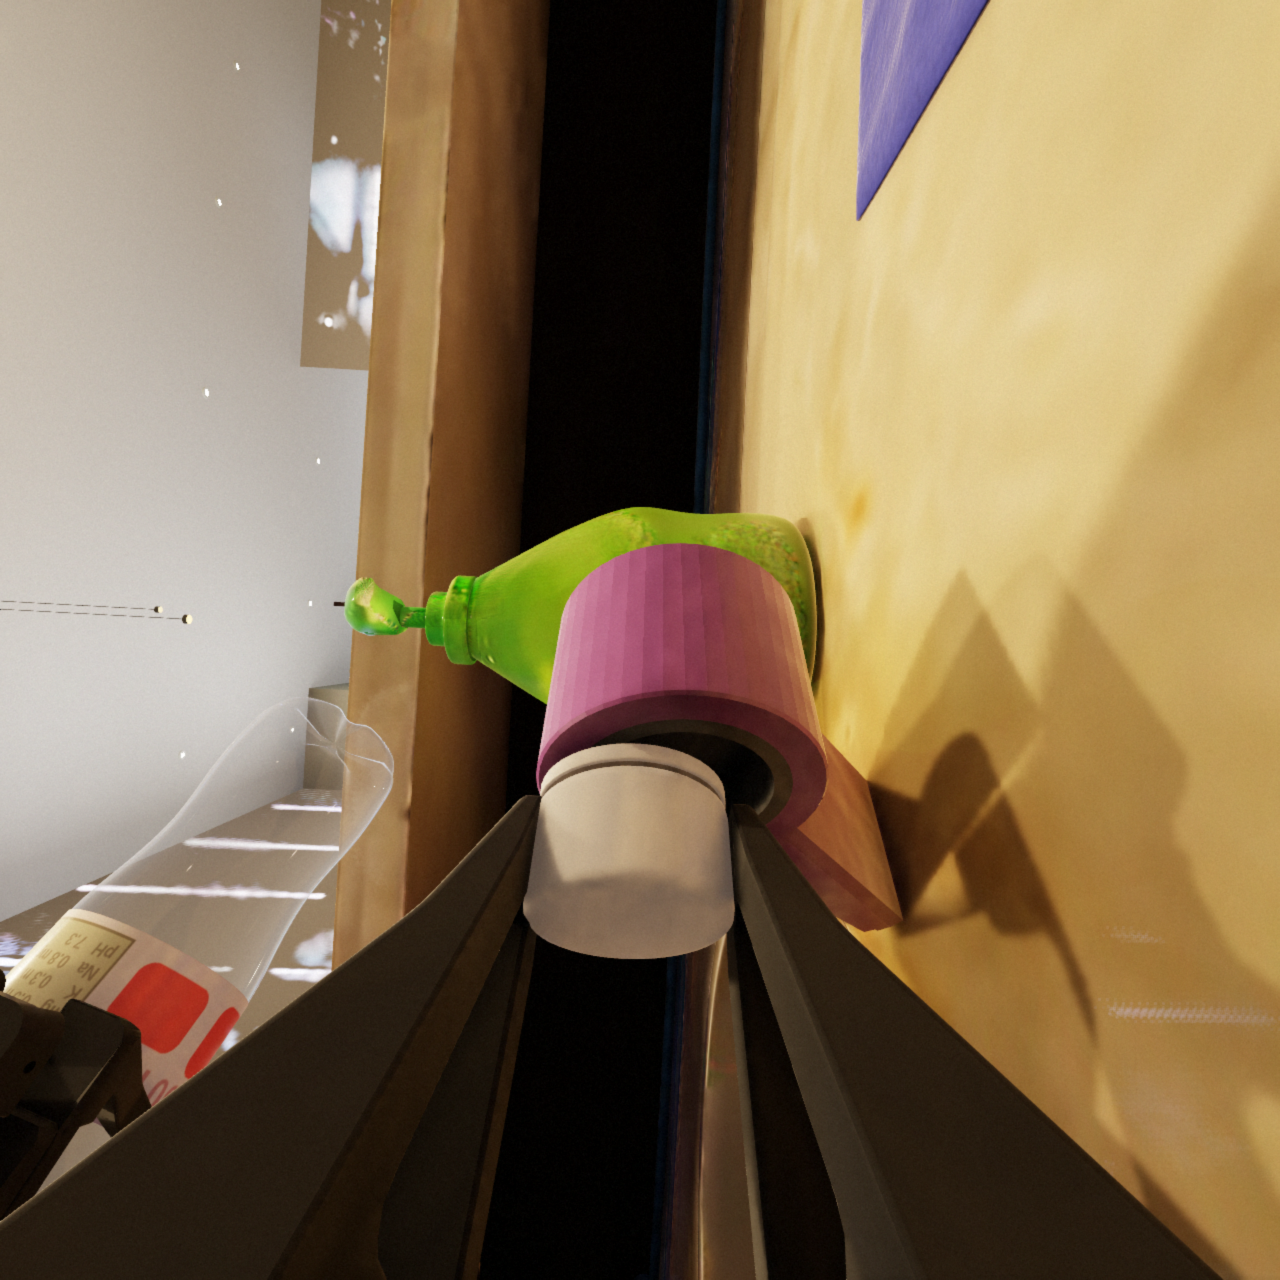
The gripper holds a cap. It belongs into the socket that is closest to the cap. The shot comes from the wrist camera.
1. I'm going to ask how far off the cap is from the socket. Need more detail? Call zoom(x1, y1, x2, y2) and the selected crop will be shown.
zoom(440, 530, 910, 1000)
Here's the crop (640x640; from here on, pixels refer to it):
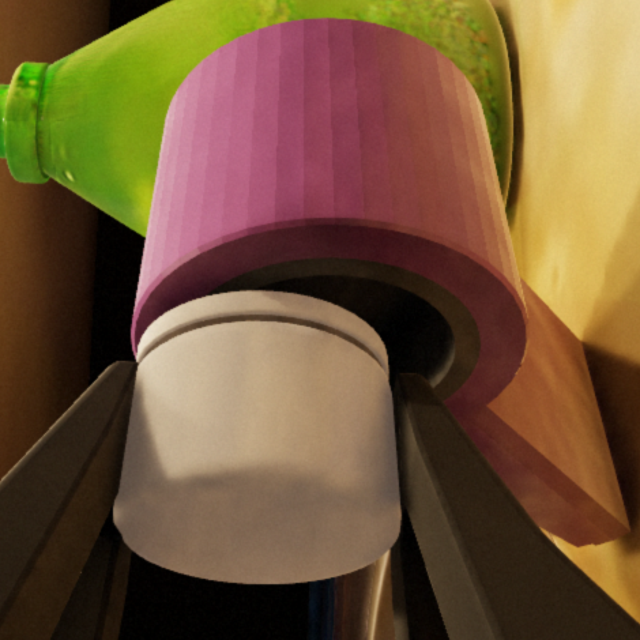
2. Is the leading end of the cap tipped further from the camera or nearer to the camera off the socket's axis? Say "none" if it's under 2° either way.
Nearer
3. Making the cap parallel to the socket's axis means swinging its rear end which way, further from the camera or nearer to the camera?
Nearer
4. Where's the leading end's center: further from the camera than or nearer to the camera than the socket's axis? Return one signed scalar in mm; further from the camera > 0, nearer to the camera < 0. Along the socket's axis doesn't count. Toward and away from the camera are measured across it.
-2.0
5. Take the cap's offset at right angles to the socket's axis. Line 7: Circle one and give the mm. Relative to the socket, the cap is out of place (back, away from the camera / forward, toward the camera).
Forward, toward the camera, 2.0 mm
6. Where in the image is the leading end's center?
(262, 361)
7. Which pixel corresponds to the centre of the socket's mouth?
(328, 354)
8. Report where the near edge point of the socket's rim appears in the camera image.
(332, 275)
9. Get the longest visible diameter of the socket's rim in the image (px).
252
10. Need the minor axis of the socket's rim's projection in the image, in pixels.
144
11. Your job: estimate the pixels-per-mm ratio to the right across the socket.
7.9
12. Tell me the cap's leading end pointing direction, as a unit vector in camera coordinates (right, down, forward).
[0.02, -0.72, 0.69]
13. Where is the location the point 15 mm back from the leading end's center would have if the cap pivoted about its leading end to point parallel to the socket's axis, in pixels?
(258, 476)
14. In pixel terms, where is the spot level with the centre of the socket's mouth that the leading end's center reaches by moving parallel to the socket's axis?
(263, 344)
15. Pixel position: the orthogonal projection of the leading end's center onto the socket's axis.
(328, 370)
